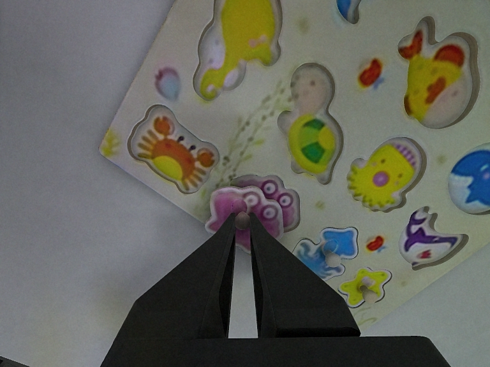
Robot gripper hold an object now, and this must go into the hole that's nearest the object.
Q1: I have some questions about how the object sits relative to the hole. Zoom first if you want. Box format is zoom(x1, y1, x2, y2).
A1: zoom(130, 60, 330, 260)
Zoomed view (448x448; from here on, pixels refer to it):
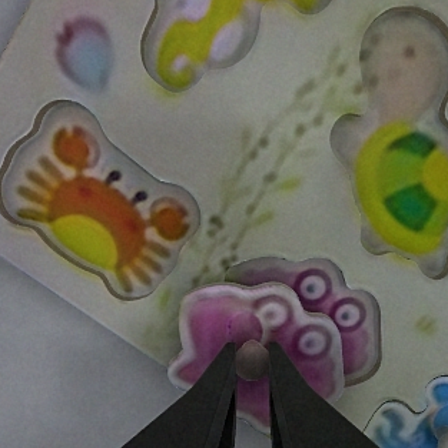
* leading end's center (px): (258,353)
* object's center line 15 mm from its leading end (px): (259,377)
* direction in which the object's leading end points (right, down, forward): [-0.03, -0.29, 0.96]
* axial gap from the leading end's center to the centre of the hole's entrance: 3 mm
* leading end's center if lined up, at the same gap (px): (301,334)
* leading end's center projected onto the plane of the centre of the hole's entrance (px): (257,348)
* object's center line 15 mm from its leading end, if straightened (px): (259,377)
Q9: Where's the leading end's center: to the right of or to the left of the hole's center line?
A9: left
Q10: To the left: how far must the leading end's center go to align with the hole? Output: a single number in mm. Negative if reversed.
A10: -16
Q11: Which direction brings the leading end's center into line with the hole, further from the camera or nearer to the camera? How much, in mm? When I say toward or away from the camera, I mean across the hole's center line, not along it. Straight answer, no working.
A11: nearer, 4 mm
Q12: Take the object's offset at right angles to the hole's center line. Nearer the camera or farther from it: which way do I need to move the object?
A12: Nearer the camera.
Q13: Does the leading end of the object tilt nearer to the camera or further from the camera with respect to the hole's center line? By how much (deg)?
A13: 0°
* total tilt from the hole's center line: 0°
